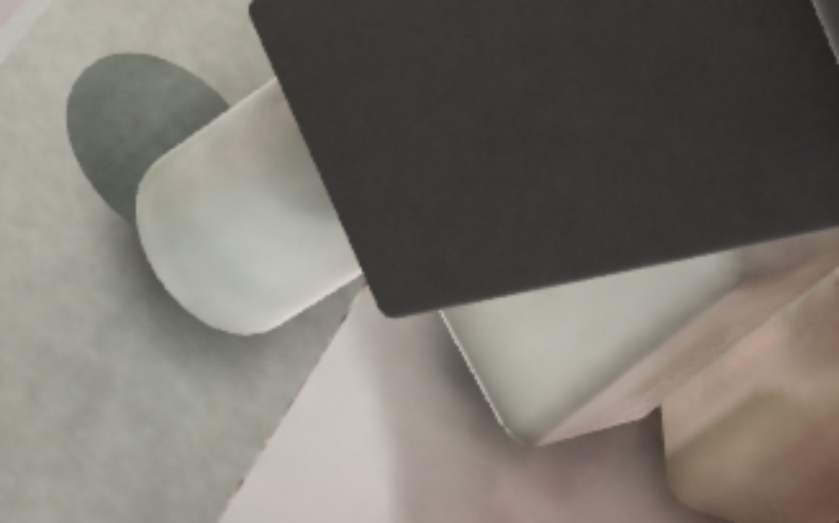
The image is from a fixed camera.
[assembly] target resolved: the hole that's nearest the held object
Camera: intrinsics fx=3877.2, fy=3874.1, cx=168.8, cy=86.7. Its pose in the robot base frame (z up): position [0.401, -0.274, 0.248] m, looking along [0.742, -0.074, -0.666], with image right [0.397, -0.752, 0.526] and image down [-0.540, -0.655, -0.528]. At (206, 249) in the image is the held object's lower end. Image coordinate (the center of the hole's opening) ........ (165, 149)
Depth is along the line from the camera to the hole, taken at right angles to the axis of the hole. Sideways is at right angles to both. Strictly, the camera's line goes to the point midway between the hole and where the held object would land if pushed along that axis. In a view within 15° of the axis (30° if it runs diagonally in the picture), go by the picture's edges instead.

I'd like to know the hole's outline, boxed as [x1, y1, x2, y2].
[67, 52, 262, 249]
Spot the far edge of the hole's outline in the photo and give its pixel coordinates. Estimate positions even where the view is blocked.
(222, 97)
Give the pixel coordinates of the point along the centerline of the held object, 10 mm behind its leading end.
(289, 194)
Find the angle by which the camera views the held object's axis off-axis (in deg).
46.1 degrees
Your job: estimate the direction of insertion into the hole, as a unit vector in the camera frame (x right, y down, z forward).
[-0.53, 0.53, 0.67]
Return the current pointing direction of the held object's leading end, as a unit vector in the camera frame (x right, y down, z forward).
[-0.59, 0.43, 0.68]
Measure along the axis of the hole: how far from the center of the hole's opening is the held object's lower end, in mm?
1.0 mm
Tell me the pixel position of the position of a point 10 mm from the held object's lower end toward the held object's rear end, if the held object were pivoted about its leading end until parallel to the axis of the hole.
(280, 180)
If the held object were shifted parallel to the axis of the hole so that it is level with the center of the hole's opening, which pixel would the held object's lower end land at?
(198, 256)
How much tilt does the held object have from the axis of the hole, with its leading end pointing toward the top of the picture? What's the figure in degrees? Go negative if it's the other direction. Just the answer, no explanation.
6.9
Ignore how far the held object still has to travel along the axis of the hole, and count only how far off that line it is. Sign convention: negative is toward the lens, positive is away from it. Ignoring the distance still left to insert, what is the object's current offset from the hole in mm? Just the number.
-5.5
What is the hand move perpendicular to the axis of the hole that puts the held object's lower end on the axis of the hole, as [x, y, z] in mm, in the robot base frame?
[6.5, 6.6, 0.0]
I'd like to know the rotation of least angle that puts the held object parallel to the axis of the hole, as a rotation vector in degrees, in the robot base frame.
[-7, 2, 0]
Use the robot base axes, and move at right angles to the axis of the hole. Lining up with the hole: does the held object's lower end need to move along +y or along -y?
+y
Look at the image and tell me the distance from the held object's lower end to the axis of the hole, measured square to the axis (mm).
9.3 mm
